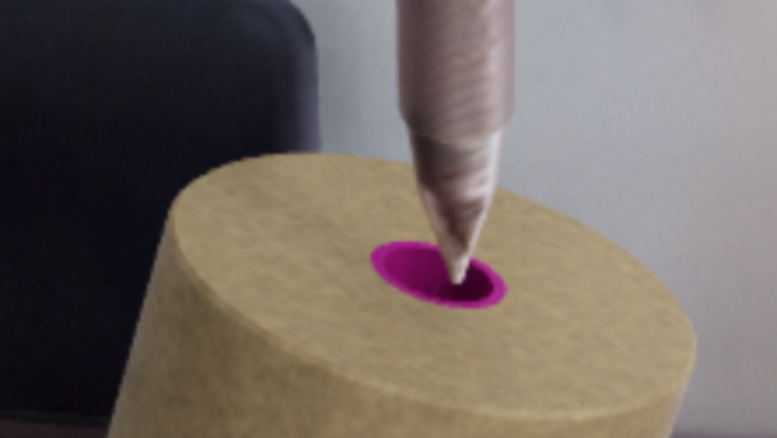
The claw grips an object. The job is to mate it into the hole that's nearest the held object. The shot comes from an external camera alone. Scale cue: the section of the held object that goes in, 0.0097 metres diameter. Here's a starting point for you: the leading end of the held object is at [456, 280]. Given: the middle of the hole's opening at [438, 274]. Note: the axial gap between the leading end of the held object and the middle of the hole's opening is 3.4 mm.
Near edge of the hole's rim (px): [431, 297]
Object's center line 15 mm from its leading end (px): [456, 154]
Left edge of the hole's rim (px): [383, 258]
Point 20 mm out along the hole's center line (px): [498, 77]
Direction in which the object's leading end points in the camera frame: [-0.10, 0.77, 0.64]
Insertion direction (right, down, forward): [-0.31, 0.90, 0.30]
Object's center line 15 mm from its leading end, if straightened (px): [502, 128]
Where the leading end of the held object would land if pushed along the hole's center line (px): [446, 314]
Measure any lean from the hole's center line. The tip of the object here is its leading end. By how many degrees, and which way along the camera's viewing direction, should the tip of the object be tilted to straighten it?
21° toward the camera
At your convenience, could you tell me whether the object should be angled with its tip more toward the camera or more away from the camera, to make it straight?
Toward
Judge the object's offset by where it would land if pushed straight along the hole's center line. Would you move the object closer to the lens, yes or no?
No
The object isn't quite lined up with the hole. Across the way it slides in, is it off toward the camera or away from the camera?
toward
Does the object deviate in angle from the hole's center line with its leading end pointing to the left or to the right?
Right
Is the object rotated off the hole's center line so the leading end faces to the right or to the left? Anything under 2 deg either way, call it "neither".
Right
